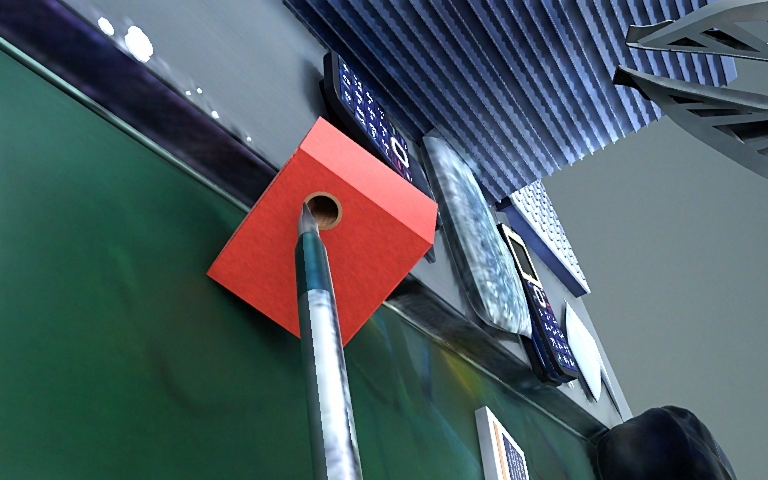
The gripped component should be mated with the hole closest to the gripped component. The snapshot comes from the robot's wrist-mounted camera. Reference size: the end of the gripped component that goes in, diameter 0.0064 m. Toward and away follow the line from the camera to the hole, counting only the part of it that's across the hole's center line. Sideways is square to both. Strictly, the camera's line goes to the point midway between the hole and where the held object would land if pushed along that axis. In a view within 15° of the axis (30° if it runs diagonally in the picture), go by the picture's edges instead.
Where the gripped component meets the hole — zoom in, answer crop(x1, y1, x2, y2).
crop(250, 150, 360, 260)
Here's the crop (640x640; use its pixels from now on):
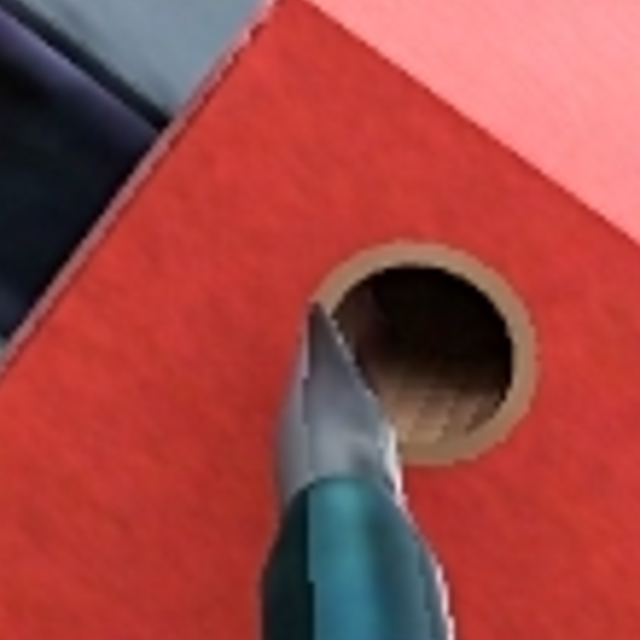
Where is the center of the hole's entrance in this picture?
(419,354)
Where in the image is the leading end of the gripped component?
(315,307)
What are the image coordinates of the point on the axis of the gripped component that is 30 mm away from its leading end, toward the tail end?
(351,607)
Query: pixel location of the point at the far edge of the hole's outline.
(379,434)
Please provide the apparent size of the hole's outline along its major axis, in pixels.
195 px
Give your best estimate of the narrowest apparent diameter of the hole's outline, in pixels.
176 px
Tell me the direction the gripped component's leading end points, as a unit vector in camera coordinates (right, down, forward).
[-0.14, -0.56, 0.82]
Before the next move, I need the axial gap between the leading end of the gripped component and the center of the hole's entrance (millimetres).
3.0 mm
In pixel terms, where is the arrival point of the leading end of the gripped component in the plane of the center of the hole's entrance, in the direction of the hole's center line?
(325,288)
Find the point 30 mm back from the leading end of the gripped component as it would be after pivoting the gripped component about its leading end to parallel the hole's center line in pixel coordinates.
(206,515)
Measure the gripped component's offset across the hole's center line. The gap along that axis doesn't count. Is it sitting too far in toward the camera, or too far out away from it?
Too far in toward the camera
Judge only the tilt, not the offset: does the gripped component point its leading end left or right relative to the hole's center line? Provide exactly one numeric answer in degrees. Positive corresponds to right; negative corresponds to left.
-17
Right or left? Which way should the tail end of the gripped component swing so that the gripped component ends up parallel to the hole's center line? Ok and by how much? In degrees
left, 17 deg
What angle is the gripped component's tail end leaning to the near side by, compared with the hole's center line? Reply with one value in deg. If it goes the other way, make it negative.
-4
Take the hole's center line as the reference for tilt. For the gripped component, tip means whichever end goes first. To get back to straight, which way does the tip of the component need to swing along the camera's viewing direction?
Away from the camera
